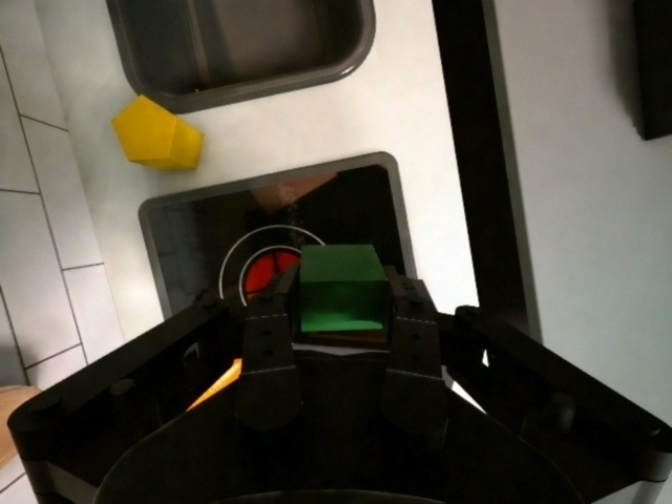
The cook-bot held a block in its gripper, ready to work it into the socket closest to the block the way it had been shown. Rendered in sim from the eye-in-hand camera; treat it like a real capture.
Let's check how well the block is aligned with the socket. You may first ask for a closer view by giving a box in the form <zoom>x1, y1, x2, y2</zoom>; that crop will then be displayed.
<zoom>240, 200, 440, 400</zoom>
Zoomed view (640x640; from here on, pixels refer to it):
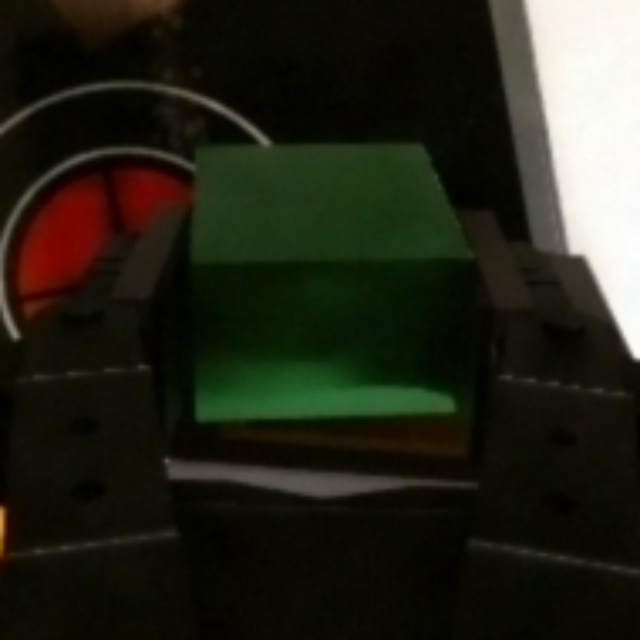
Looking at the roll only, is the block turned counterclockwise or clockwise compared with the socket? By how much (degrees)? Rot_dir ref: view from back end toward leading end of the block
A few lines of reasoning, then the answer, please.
Across its leading end, its midline runs from [197, 344] to [432, 337]
Matched to the socket, that would run from [198, 336] to [434, 344]
So it's rolled about 6° counterclockwise
Final answer: Counterclockwise, 6°
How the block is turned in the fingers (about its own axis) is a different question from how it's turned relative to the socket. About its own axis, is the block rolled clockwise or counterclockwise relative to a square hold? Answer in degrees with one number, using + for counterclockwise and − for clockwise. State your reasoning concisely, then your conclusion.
Across its leading end, its midline runs from [197, 344] to [432, 337]
Square in the fingers, that would run from [198, 337] to [434, 343]
So it's rolled about 6° counterclockwise
Final answer: 6
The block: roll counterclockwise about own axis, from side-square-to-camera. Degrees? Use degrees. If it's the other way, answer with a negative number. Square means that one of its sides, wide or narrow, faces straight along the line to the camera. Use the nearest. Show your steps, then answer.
Across its leading end, its midline runs from [197, 344] to [432, 337]
Square to the camera, that would run from [198, 337] to [434, 344]
So it's rolled about 6° counterclockwise
Final answer: 6
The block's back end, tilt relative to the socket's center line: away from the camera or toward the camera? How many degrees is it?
Toward, 2°
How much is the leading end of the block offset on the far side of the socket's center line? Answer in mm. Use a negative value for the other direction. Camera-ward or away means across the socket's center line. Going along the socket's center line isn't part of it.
-4.1
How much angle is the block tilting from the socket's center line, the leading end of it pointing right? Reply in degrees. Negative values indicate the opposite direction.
3
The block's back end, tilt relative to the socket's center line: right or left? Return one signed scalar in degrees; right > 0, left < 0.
-3
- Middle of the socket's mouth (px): [371, 358]
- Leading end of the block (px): [316, 340]
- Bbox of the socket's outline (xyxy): [237, 286, 513, 448]
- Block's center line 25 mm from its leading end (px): [320, 200]
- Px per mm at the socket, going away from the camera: 3.4
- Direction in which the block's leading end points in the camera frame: [-0.02, 0.91, 0.42]
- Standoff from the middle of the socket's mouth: 4.9 mm
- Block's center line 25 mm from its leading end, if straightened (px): [329, 198]
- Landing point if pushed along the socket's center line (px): [313, 366]
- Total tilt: 4°
